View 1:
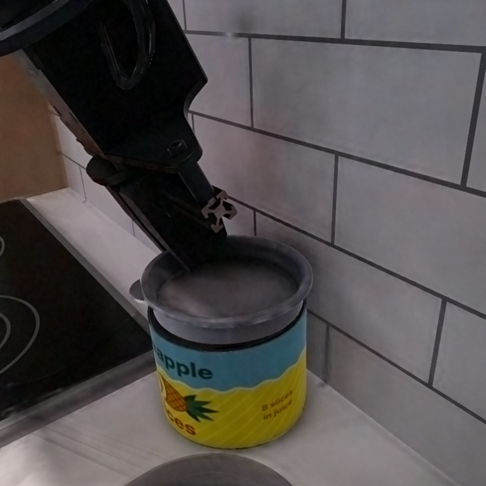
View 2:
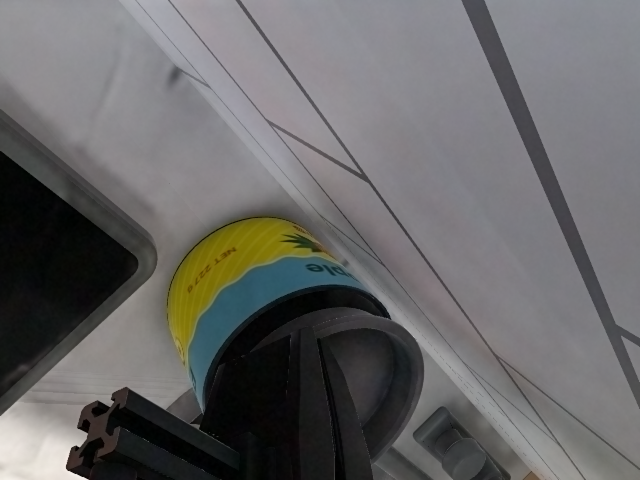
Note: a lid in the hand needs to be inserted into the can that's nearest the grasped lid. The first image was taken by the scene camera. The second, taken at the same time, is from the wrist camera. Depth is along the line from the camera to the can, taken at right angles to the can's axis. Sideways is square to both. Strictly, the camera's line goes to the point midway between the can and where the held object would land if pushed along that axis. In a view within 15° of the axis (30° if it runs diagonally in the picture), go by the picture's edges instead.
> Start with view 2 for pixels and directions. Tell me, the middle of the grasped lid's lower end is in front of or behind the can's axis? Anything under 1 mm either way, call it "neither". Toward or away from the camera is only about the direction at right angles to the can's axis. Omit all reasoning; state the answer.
behind
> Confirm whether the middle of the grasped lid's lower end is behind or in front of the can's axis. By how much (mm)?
3.3 mm behind
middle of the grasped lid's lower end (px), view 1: [228, 297]
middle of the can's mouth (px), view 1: [227, 301]
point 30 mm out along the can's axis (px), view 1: [221, 235]
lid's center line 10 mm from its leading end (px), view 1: [227, 276]
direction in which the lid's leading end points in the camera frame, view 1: [0.03, 0.89, 0.46]
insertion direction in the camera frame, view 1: [0.05, 0.89, 0.46]
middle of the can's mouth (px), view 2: [305, 375]
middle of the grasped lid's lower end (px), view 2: [313, 390]
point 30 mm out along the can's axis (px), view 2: [353, 446]
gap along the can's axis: 3.8 mm
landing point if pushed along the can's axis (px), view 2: [308, 383]
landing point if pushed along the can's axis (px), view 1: [228, 305]
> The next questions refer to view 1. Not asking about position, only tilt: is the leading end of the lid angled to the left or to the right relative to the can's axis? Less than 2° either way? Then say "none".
none
